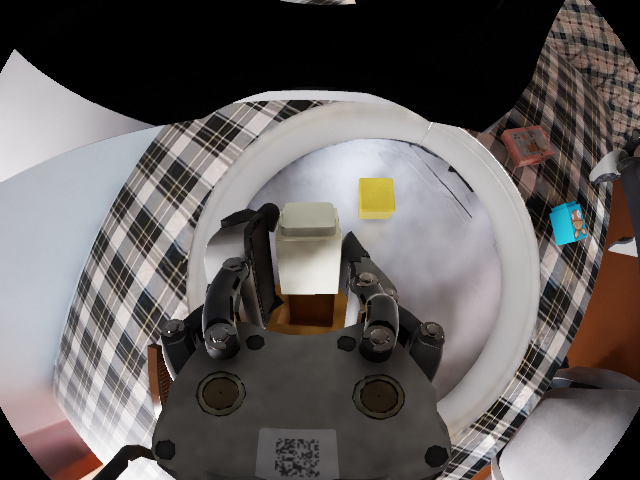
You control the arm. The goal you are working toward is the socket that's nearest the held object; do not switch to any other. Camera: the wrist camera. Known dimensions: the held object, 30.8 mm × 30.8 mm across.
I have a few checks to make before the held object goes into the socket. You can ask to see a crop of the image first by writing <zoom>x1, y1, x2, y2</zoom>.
<zoom>210, 170, 400, 360</zoom>
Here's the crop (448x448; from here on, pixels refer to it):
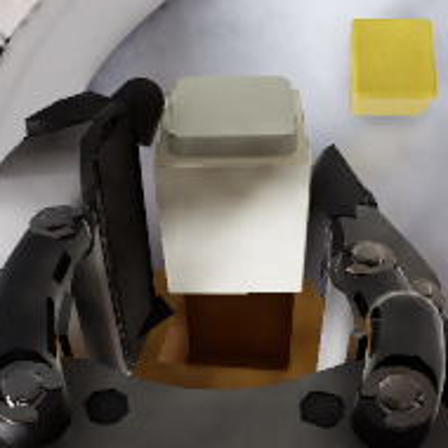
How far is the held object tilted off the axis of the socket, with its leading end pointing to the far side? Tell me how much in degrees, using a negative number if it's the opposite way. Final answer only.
12
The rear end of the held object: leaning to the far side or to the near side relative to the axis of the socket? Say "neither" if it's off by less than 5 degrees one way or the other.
Near side
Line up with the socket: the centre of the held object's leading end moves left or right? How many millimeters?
Left, 2.1 mm
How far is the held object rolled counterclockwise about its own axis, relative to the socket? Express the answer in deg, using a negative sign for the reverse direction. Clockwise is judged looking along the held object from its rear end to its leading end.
7
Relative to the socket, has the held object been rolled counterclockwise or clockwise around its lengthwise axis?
Counterclockwise
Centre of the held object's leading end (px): (235, 247)
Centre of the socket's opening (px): (230, 325)
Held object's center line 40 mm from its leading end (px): (232, 108)
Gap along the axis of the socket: 25.5 mm
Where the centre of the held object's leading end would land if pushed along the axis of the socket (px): (238, 326)
